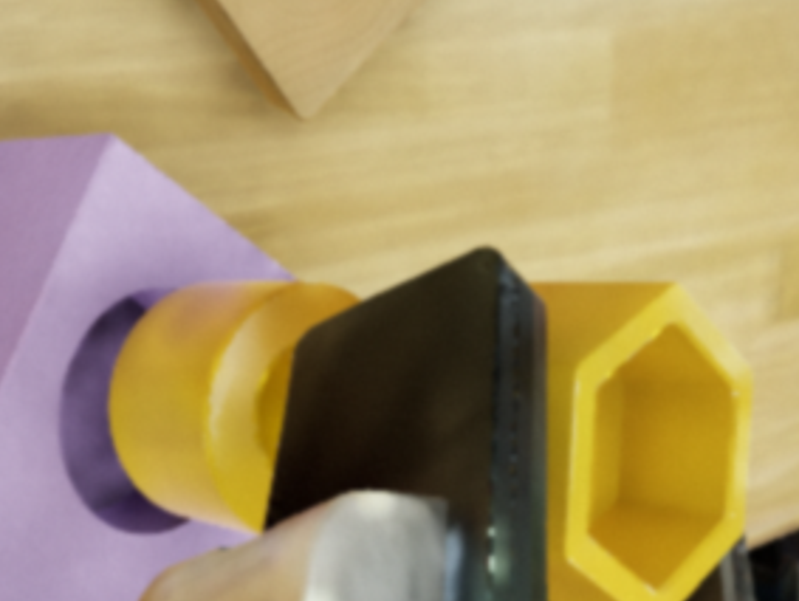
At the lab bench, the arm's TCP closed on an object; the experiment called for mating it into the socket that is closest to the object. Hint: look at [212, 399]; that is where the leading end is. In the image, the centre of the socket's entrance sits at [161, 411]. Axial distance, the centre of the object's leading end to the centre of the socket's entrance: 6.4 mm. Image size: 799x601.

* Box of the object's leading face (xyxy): [106, 281, 305, 517]
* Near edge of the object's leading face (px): [106, 384]
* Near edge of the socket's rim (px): [58, 397]
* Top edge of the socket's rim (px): [179, 288]
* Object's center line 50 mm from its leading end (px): [520, 441]
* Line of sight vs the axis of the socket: 41.1°
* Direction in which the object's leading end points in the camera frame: [-0.68, -0.06, 0.73]
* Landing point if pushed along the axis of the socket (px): [177, 395]
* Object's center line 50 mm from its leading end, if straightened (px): [570, 446]
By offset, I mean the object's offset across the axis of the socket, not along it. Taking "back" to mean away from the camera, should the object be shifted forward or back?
forward
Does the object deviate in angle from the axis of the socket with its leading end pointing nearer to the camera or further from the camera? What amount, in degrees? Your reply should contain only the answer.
Further, 9.3°
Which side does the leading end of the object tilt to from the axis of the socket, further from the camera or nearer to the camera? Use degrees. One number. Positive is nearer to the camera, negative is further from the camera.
-9.3
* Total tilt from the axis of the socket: 9.3°
